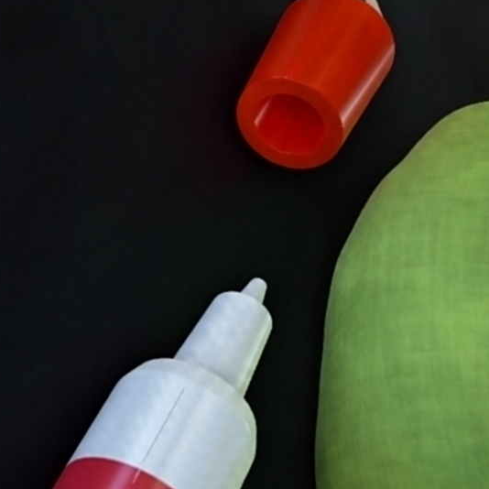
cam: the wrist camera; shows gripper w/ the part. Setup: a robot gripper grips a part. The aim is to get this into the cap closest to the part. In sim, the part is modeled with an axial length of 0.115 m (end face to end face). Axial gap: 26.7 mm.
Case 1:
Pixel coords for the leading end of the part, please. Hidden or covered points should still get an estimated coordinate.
[259, 282]

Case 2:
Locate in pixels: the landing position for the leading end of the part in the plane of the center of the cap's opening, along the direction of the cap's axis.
[323, 160]

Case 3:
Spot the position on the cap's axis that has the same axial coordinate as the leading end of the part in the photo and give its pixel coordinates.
[219, 244]

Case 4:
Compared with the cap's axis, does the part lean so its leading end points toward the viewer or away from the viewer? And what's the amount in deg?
away, 1°

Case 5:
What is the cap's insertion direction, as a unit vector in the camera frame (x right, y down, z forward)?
[0.46, -0.66, 0.59]

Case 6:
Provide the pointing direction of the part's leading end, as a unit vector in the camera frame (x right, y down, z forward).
[0.46, -0.65, 0.61]

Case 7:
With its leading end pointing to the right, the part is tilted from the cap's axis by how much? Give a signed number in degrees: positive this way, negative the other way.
+1

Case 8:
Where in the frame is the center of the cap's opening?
[288, 124]

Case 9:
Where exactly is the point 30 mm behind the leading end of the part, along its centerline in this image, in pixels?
[165, 456]

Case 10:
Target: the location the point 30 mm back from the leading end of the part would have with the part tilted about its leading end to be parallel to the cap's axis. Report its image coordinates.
[167, 460]

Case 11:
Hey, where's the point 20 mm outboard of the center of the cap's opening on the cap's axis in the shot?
[238, 211]

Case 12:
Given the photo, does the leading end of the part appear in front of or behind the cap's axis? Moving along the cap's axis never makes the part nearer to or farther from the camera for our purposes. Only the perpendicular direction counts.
behind

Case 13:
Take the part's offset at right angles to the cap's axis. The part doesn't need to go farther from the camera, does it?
No, it doesn't.

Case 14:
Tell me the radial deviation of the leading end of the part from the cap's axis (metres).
0.0075 m
